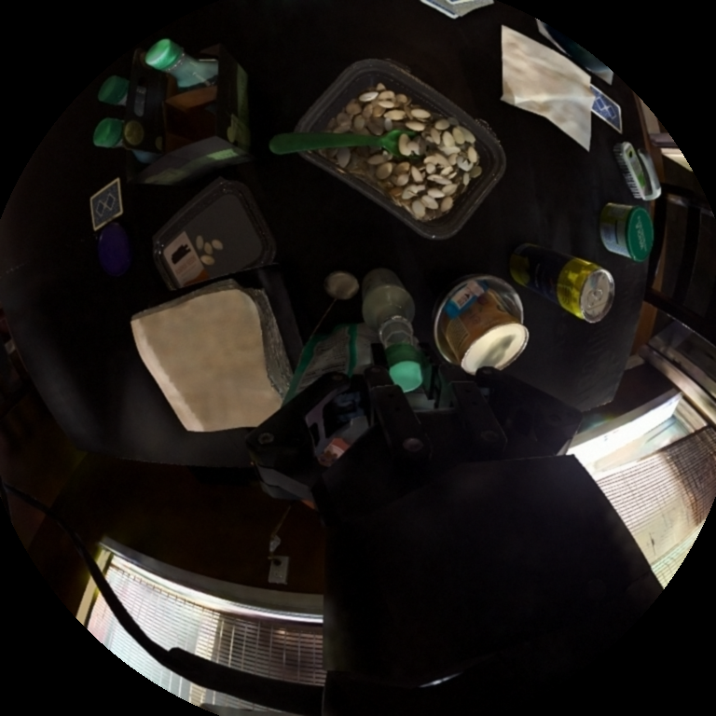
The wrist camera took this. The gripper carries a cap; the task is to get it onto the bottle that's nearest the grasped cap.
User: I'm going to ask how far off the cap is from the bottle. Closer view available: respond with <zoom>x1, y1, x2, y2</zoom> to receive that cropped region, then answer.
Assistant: <zoom>340, 290, 440, 390</zoom>
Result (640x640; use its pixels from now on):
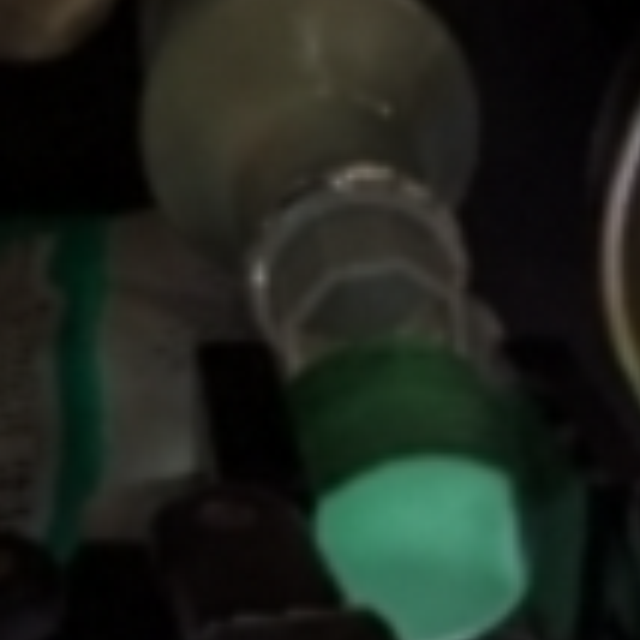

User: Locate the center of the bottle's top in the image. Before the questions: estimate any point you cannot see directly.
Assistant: (377, 345)

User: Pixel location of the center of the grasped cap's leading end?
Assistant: (382, 442)

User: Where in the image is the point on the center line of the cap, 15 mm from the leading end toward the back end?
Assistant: (407, 534)

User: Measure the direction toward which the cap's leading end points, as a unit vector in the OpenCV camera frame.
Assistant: [-0.03, -0.56, 0.83]

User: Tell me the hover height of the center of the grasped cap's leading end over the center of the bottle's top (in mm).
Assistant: 15 mm

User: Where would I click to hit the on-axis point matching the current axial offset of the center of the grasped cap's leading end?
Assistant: (397, 413)

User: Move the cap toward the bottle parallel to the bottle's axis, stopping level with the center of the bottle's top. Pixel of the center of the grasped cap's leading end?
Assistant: (363, 373)

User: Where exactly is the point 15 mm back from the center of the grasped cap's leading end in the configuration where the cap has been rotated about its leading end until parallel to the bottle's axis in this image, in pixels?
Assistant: (403, 523)

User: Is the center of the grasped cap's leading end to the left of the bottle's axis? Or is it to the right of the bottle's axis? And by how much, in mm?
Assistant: Left, 2 mm

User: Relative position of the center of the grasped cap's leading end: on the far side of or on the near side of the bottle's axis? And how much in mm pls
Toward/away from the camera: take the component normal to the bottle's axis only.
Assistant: Far side, 3 mm

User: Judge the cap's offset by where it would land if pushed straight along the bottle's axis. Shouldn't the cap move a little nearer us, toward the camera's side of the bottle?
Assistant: Yes
